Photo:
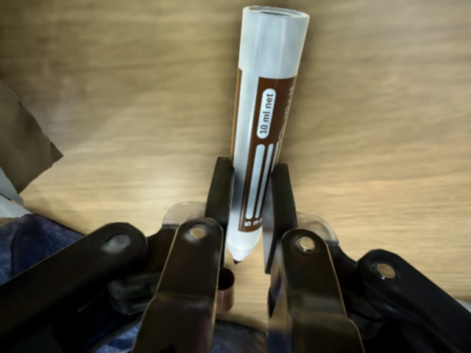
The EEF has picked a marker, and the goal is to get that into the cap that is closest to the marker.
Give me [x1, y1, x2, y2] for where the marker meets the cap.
[170, 210, 290, 330]
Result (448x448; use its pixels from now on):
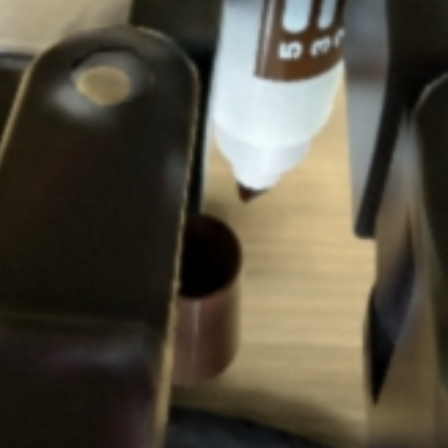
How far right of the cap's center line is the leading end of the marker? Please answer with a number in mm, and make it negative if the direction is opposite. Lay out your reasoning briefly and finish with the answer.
Leading end at (255, 196), cap at (193, 254)
Gap along the axis ≈ 24.2 mm
Pushed straight in, it lands at (240, 290)
Its miss has a component of 50.6 px right
Scale that way ≈ 6.56 px/mm
Offset = 50.6 / 6.56 = 7.7 mm
Final answer: 7.7
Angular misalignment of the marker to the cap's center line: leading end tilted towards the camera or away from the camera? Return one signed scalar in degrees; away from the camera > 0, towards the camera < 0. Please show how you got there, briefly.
If it were straight, the marker would be seen about 35° from end-on
It's seen about 36° from end-on
Its rear end leans 36 - 35 = 1° away from the camera, so its leading end points towards the camera
Final answer: -1
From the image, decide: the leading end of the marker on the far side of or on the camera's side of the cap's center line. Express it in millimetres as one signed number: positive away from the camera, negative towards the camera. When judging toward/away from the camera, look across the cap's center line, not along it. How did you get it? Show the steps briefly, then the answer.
Leading end at (255, 196), cap at (193, 254)
Gap along the axis ≈ 24.2 mm
Pushed straight in, it lands at (240, 290)
Its miss has a component of 28.9 px towards the camera
Scale that way ≈ 6.02 px/mm
Offset = 28.9 / 6.02 = 4.8 mm
Final answer: -4.8
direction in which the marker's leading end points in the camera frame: [-0.09, 0.79, 0.60]
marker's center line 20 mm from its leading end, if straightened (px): (270, 102)
